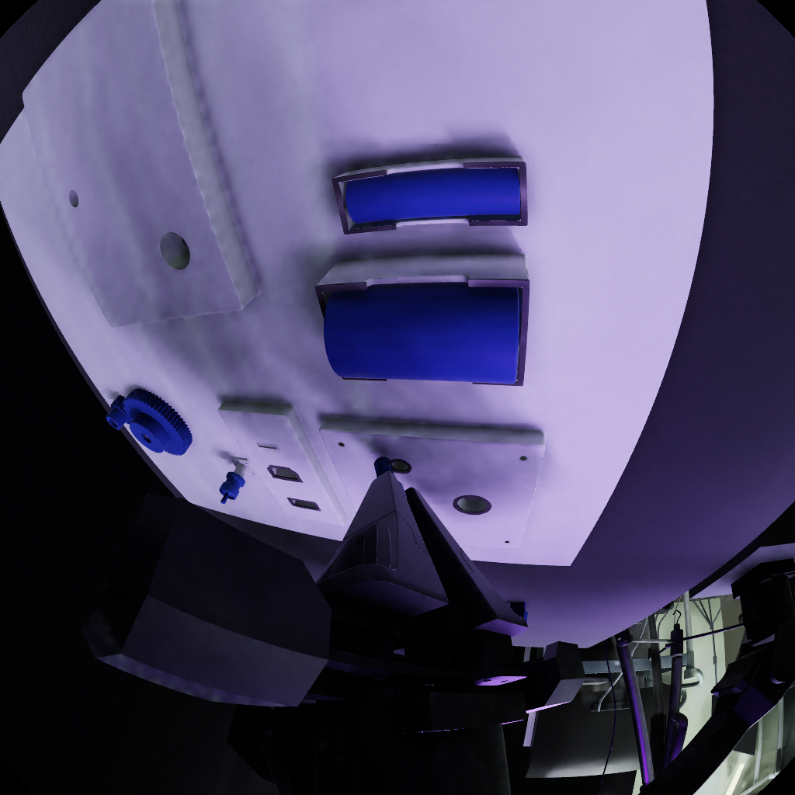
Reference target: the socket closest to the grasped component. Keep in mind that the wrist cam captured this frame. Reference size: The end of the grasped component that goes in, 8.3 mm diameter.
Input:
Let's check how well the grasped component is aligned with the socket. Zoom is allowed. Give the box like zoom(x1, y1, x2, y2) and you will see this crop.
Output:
zoom(320, 410, 420, 510)
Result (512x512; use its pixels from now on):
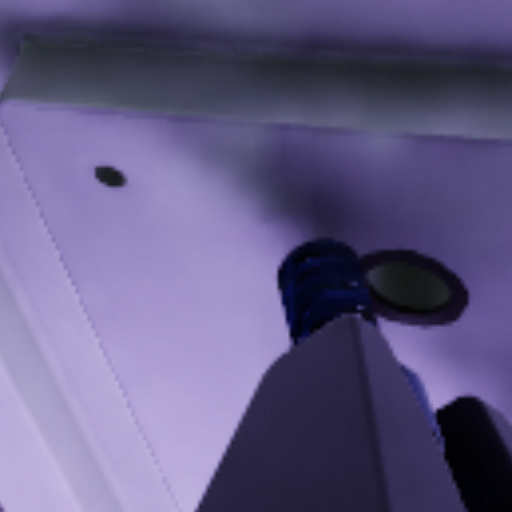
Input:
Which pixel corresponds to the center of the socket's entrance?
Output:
(407, 289)
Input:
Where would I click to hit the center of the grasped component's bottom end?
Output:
(318, 272)
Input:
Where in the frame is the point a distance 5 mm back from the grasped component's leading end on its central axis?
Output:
(326, 304)
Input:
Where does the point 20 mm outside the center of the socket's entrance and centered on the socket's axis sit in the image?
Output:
(360, 456)
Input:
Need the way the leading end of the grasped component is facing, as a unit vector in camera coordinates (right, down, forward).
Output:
[-0.20, -0.46, 0.87]
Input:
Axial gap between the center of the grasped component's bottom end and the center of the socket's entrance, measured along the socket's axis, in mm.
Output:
4.6 mm
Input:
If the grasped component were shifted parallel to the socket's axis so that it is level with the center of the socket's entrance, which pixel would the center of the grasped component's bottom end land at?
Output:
(330, 236)
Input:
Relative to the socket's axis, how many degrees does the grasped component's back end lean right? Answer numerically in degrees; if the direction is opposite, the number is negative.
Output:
20
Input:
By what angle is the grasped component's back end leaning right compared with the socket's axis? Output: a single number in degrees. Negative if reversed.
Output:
20
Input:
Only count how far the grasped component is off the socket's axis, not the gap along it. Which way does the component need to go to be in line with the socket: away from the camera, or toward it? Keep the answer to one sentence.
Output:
It needs to go away from the camera.
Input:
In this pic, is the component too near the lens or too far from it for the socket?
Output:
Too near
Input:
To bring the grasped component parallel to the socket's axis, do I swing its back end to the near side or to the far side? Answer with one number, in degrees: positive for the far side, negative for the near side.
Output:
21
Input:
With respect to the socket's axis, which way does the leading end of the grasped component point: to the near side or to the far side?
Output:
far side
